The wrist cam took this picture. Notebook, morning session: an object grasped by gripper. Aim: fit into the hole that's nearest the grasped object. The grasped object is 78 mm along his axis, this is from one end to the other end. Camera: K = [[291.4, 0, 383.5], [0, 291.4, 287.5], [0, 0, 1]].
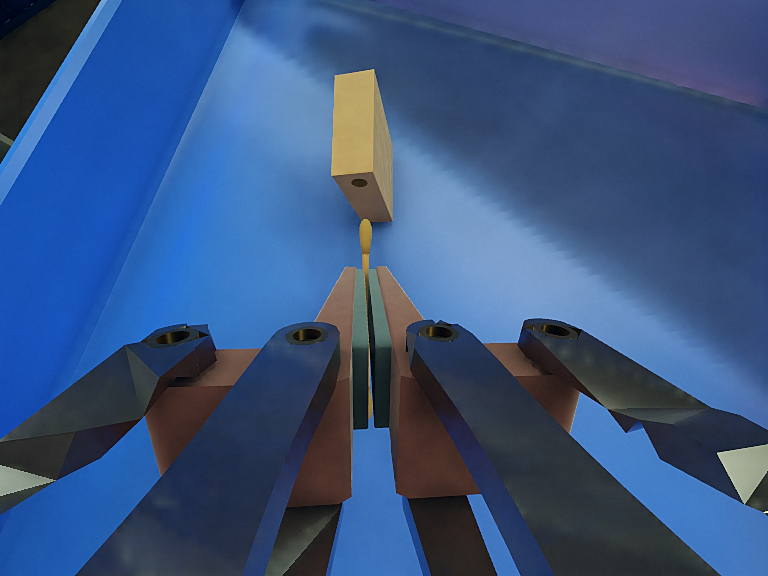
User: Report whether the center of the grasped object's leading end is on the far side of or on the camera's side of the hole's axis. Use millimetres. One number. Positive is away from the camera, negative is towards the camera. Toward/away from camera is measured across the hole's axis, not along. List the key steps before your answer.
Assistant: Leading end at [365, 219], hole at [359, 182]
Gap along the axis ≈ 12.7 mm
Pushed straight in, it lands at [366, 188]
Its miss has a component of 5.2 px away from the camera
Scale that way ≈ 1.33 px/mm
Offset = 5.2 / 1.33 = 3.9 mm
Answer: 3.9

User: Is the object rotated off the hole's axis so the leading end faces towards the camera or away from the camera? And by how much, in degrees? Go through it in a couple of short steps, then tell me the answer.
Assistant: If it were straight, the object would be seen about 67° from end-on
It's seen about 79° from end-on
Its back end leans 79 - 67 = 12° away from the camera, so its leading end points towards the camera
Answer: 12° towards

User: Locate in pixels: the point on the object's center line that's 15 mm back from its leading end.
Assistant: [365, 258]

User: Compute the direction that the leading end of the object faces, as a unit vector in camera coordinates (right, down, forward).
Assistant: [0.00, -1.00, -0.03]

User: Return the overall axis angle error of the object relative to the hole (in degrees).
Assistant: 11
